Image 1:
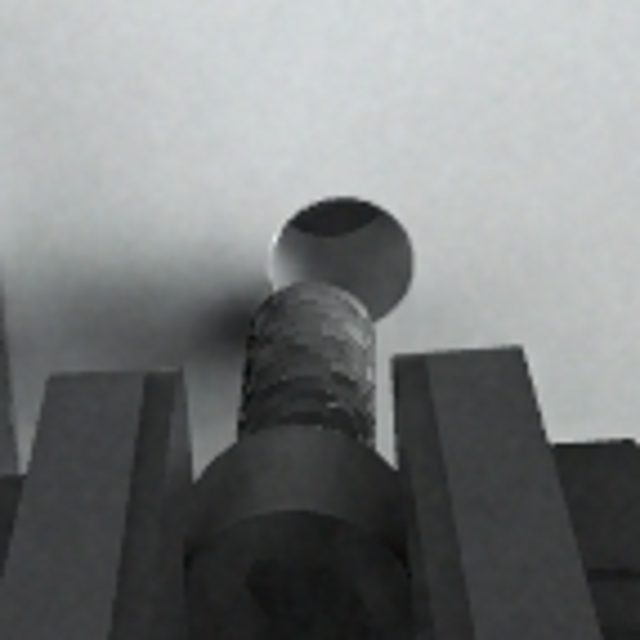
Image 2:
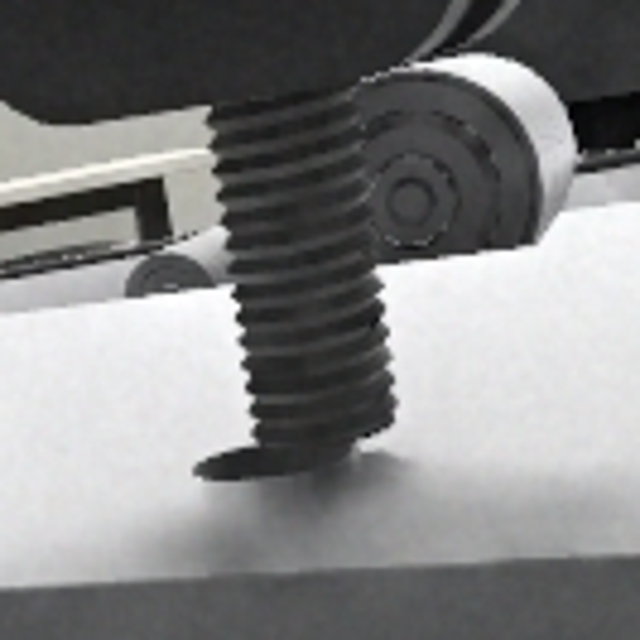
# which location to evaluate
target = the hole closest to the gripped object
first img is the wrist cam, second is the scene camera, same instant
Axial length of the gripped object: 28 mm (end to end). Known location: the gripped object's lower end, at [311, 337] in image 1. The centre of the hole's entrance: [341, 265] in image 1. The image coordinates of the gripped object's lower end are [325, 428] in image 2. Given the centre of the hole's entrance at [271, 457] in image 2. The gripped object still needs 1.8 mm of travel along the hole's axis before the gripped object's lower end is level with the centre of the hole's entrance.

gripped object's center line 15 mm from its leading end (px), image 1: [304, 472]
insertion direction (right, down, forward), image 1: [-0.03, -0.25, 0.97]
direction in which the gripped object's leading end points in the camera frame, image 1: [0.04, -0.27, 0.96]
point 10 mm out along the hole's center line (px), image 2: [246, 278]
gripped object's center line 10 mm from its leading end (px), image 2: [300, 241]
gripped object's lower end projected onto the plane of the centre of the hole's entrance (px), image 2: [329, 461]
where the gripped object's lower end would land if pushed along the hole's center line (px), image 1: [310, 323]
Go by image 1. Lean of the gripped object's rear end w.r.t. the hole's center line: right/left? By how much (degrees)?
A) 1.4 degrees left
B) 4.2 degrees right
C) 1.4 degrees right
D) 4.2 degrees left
D
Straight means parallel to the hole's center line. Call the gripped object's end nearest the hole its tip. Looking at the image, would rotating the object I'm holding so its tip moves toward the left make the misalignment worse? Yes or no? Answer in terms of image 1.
No
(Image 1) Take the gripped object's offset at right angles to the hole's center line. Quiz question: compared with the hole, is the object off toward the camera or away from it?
Away from it
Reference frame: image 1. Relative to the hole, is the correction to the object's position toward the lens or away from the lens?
Toward the lens
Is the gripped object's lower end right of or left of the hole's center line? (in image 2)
right
